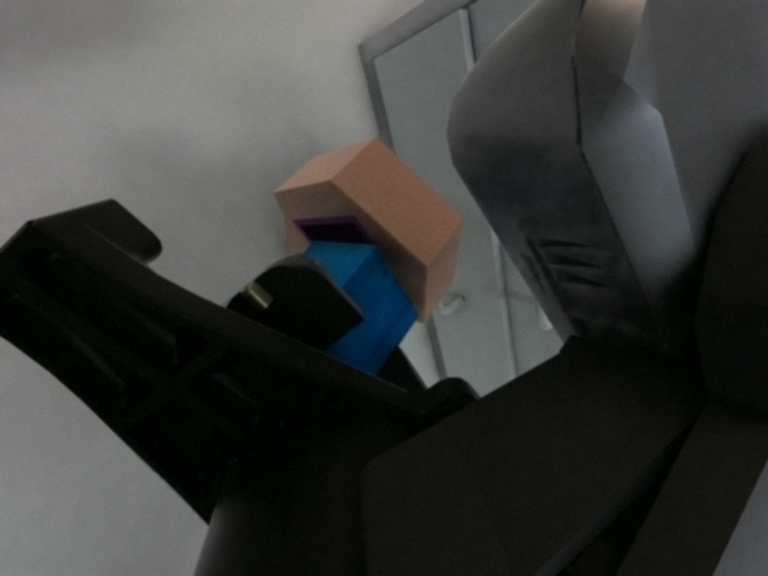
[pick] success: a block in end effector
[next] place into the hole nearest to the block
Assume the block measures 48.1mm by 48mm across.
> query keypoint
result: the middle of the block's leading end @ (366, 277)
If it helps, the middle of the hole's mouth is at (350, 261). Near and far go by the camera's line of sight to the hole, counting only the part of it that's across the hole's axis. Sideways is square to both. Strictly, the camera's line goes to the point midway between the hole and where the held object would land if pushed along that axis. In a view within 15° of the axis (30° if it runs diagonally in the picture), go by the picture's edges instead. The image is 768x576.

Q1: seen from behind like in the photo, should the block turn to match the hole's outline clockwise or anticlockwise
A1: anticlockwise

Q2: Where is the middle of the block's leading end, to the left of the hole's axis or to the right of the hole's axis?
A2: right

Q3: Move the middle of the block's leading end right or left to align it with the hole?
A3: left

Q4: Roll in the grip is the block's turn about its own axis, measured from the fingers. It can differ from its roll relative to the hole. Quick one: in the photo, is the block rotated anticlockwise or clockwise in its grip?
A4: It's rotated clockwise in its grip.

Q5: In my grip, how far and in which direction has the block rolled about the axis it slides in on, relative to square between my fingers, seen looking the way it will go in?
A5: 14° clockwise

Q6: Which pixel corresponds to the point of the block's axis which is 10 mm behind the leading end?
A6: (355, 291)

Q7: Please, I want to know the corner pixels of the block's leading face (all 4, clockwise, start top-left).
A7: (314, 239), (376, 244), (420, 315), (359, 300)

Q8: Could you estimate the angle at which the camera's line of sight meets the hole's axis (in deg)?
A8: 66

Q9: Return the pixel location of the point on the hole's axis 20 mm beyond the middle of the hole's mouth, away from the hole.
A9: (326, 288)

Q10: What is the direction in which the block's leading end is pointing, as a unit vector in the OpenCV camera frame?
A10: [0.55, -0.72, 0.41]

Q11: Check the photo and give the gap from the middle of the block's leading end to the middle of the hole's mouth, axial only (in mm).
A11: 3.1

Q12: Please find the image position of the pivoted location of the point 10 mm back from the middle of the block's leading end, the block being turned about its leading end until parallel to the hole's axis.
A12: (354, 291)

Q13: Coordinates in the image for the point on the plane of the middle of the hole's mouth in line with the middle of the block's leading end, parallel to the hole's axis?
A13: (370, 272)
